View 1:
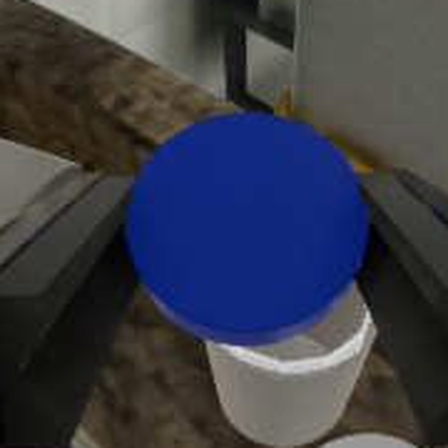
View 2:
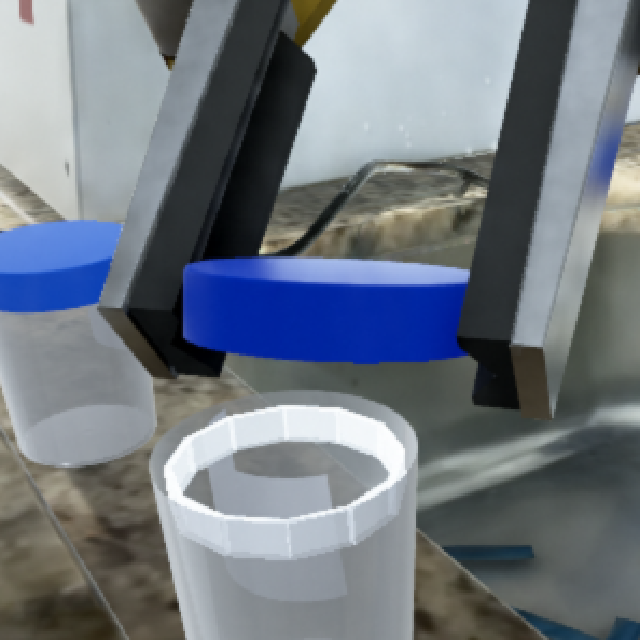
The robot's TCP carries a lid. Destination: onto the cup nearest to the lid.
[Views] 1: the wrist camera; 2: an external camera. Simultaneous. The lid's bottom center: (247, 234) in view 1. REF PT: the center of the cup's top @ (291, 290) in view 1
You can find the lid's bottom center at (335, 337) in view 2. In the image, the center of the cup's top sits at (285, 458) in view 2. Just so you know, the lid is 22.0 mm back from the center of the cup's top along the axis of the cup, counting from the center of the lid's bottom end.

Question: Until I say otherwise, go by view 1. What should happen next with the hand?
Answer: Swing the lid's tail end 15° farther from the camera, pivoting on its bottom. Shift the lid 9.7 mm right. Then guide it straight on.
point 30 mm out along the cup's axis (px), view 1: (298, 204)
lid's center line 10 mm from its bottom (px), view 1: (246, 213)
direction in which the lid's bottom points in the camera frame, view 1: [-0.03, 0.26, 0.97]
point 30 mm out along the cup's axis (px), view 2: (269, 285)
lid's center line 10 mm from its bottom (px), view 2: (337, 271)
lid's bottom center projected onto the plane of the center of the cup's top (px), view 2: (342, 462)
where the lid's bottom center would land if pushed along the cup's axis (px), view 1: (248, 294)
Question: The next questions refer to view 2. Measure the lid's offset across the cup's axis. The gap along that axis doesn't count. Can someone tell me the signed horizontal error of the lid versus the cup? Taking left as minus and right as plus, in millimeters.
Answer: +9.3 mm
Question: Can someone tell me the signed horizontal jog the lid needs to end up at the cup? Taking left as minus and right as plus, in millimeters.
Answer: -9.3 mm
